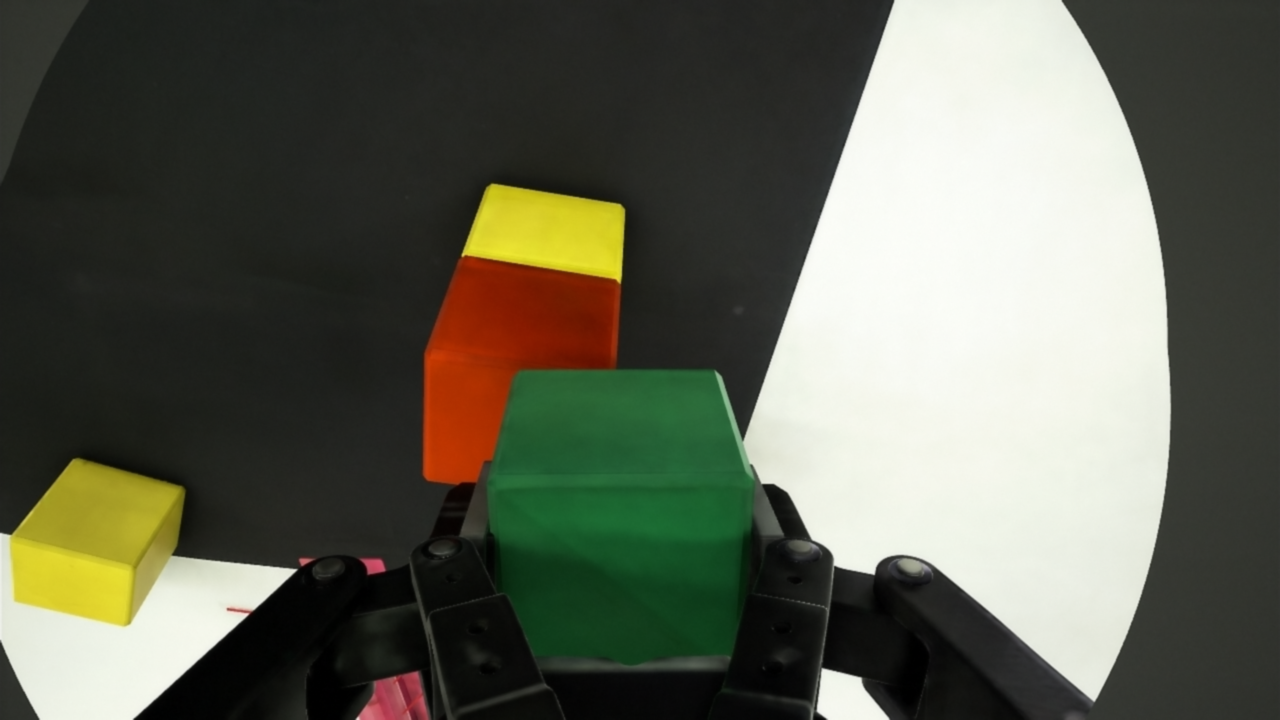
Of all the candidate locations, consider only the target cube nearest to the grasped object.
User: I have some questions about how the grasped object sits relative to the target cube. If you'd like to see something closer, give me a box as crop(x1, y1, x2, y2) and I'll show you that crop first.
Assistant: crop(300, 90, 930, 720)
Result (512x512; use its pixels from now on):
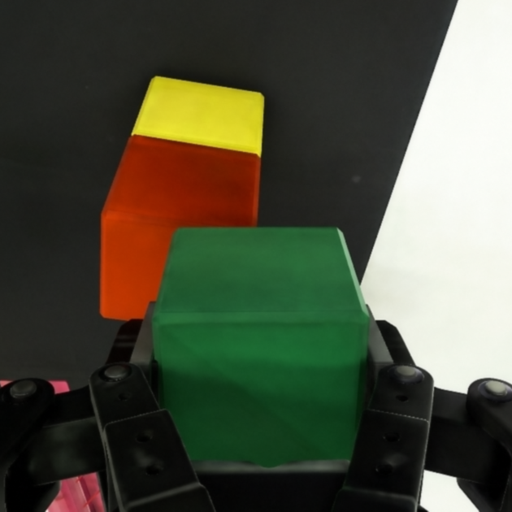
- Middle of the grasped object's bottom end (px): [257, 297]
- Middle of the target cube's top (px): [173, 280]
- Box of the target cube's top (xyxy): [100, 214, 254, 336]
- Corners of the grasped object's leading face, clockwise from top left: [174, 225], [341, 225], [332, 361], [181, 363]
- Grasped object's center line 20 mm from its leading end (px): [259, 334]
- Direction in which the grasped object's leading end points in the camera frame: [-0.05, -0.41, 0.91]

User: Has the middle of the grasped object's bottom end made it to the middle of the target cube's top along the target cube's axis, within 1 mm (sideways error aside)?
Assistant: No
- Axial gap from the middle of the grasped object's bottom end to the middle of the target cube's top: 0.0171 m
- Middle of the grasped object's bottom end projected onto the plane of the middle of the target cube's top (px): [259, 260]

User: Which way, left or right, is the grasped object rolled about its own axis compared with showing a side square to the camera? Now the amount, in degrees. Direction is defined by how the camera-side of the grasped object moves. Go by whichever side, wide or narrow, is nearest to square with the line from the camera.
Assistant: 2 degrees right

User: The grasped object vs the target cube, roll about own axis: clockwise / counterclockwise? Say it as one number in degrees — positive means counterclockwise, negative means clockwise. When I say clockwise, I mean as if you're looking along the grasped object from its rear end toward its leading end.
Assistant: 9

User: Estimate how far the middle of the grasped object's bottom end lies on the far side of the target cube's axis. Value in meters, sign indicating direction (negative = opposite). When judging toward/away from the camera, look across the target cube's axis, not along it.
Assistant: -0.0139

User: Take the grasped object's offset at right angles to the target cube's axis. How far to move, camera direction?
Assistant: 13.9 mm away from the camera.

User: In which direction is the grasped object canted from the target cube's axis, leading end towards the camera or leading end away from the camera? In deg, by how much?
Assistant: 14 degrees away

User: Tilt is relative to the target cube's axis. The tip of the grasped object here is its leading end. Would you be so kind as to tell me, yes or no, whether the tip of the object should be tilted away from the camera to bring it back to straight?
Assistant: No
